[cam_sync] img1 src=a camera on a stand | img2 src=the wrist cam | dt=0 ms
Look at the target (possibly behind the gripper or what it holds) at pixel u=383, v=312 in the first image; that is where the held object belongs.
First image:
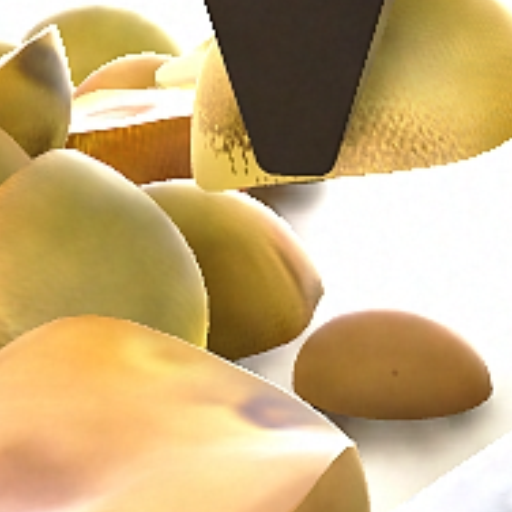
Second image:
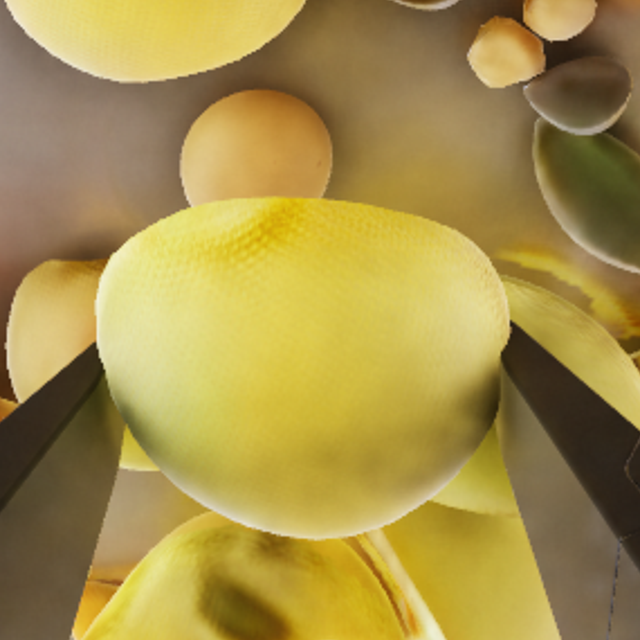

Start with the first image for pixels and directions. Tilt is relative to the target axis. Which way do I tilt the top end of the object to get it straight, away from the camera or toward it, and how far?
Toward the camera, 2.6 degrees
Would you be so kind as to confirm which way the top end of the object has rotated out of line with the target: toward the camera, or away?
Away
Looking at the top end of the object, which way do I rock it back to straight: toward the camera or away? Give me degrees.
Toward the camera, 2.6°
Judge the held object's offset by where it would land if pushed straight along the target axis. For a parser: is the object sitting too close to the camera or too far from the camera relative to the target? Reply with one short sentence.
It is too close to the camera.
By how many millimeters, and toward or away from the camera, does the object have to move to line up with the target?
8.3 mm away from the camera.
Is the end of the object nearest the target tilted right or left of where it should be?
right
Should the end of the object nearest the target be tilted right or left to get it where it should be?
left
